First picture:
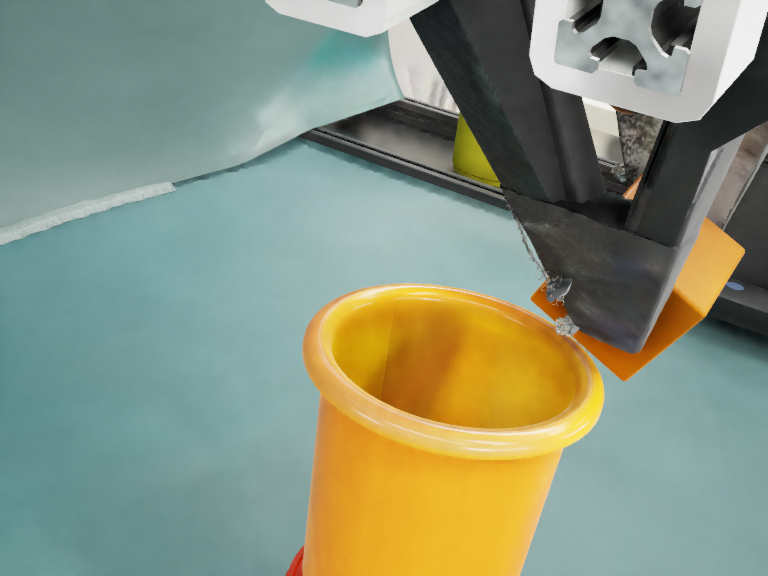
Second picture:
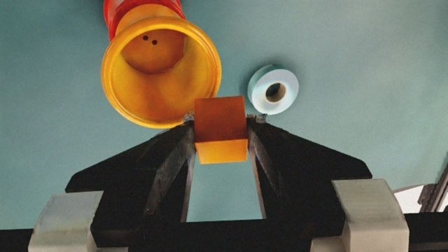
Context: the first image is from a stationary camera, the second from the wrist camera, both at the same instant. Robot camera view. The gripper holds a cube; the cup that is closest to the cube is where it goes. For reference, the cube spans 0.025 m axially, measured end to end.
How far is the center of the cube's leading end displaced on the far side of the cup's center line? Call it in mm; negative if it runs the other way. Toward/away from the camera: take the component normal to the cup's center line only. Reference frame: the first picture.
17.6
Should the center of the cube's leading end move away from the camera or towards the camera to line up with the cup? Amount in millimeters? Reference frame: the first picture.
Towards, 17.6 mm
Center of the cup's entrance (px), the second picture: (165, 79)
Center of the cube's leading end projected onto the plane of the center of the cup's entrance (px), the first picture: (590, 342)
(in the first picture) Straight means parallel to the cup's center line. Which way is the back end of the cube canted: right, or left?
It's canted right.
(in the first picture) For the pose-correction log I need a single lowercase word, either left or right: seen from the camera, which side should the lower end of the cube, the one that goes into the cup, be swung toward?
right
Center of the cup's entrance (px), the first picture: (454, 348)
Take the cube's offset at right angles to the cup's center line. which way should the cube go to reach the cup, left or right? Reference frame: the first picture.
left
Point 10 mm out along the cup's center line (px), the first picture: (464, 304)
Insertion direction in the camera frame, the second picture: [-0.27, -0.53, 0.81]
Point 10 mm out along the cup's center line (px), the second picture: (167, 87)
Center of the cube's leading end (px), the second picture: (219, 110)
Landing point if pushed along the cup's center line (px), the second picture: (216, 103)
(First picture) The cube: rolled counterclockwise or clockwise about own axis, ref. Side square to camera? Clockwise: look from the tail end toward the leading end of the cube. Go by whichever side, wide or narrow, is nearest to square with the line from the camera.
Counterclockwise
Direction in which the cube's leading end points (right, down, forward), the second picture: [-0.05, -0.86, 0.50]
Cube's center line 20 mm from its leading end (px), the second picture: (221, 144)
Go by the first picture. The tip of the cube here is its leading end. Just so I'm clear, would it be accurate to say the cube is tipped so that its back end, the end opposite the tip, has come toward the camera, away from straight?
Yes
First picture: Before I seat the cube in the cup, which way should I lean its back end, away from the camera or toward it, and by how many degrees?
Away from the camera, by 22 degrees.
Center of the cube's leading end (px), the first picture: (600, 309)
